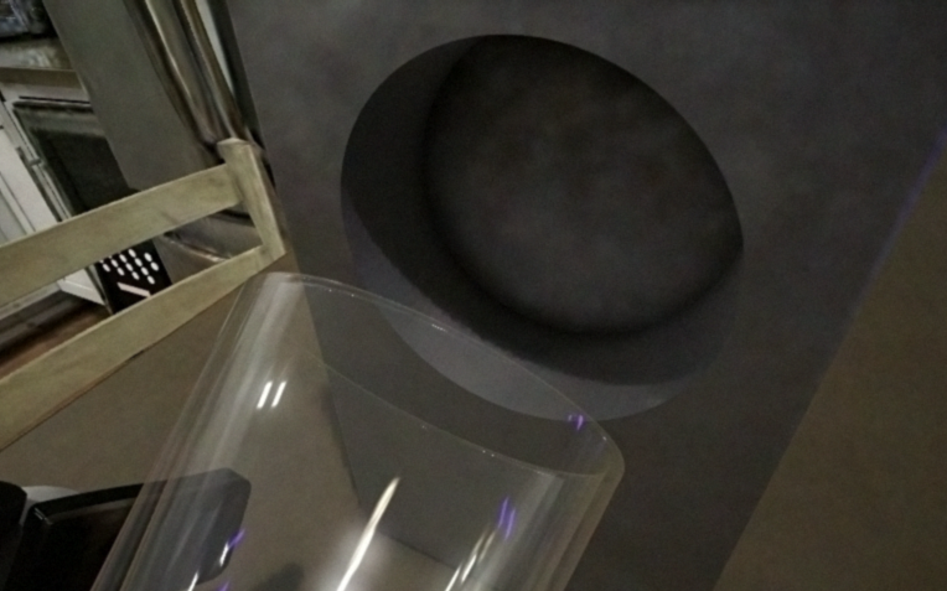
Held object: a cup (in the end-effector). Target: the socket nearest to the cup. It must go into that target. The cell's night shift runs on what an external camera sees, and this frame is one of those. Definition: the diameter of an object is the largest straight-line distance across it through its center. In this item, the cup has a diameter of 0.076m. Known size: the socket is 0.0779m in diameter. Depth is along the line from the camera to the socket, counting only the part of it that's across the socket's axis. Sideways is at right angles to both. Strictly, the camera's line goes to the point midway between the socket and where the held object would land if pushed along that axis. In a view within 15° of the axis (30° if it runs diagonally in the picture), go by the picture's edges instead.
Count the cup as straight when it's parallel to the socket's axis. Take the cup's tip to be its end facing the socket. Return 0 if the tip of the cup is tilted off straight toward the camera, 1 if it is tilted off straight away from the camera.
0
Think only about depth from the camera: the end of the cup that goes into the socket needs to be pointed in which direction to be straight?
Away from the camera
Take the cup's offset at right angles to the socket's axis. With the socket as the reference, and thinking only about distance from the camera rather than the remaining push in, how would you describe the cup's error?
Further from the camera than the target
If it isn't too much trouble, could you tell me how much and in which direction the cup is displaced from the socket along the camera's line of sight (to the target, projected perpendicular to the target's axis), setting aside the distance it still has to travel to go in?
22 mm away from the camera
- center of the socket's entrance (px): (509, 266)
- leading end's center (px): (428, 388)
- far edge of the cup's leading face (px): (396, 408)
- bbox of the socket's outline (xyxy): [340, 35, 744, 421]
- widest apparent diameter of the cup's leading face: 419 px
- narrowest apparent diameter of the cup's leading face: 100 px
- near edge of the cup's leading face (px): (495, 347)
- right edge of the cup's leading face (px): (599, 478)
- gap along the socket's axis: 17 mm
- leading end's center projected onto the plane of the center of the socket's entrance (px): (469, 336)
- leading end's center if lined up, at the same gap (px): (467, 317)
